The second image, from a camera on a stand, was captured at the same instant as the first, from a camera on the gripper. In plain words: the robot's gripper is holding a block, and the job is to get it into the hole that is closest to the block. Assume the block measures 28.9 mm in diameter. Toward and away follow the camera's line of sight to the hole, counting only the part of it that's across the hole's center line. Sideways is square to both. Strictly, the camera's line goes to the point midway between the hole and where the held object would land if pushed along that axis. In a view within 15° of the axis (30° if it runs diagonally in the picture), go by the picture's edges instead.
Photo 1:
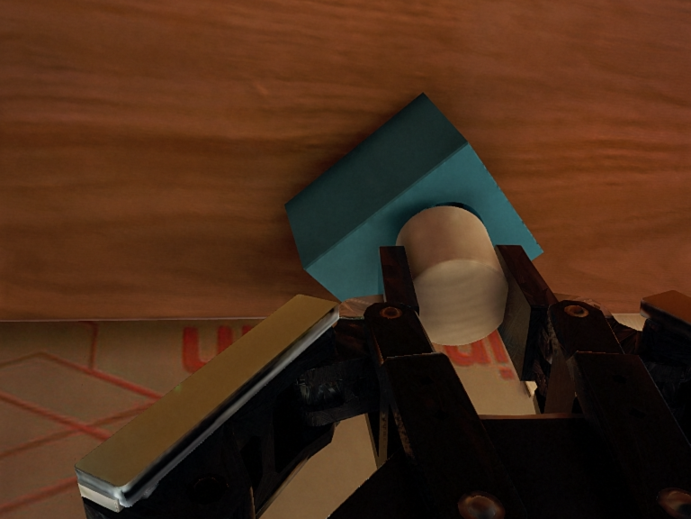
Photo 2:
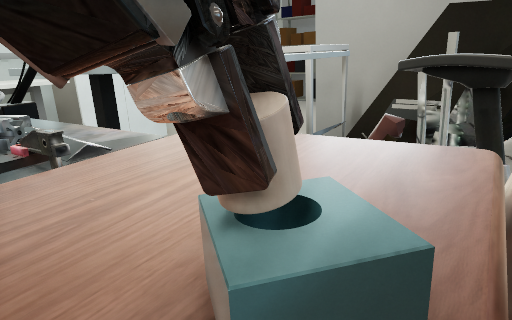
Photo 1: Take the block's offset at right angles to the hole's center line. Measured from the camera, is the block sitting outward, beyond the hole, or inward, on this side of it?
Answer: Inward
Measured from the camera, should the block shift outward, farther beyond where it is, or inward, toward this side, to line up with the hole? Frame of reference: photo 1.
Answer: Outward
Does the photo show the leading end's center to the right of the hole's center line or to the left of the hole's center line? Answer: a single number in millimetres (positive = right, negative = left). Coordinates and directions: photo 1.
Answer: -0.3
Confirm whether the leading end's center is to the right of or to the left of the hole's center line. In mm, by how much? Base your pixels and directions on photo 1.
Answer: Left, 0.3 mm
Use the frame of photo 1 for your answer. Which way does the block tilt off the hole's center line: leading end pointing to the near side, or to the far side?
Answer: Far side
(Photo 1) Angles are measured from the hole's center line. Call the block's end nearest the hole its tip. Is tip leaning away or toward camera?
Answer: away
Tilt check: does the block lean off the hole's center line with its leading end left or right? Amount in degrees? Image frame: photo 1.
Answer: Right, 9°
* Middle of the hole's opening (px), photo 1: (440, 242)
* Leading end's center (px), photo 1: (441, 246)
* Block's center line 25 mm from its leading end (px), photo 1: (454, 294)
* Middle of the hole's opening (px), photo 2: (277, 209)
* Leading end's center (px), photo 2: (260, 189)
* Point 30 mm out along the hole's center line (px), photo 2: (274, 124)
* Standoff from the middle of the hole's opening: 8.3 mm
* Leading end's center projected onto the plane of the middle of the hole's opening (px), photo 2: (261, 211)
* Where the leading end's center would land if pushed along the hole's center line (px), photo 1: (432, 231)
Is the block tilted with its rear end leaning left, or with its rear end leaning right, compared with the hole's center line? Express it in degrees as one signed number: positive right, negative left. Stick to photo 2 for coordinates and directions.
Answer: -9
